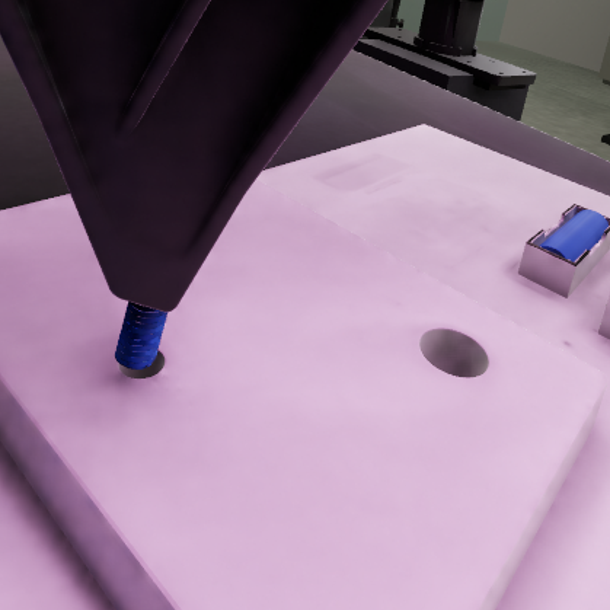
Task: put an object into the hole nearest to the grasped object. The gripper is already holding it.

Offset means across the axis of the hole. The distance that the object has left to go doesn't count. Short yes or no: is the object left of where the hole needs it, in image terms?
Yes
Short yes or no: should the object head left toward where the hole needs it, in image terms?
No
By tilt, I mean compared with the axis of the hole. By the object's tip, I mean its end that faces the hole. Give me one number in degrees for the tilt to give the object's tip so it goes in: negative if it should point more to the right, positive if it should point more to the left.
-8°
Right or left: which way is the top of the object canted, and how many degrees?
Right, 8 degrees
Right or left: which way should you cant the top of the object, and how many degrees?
Left, 8 degrees
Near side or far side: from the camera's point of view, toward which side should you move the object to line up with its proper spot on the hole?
Far side
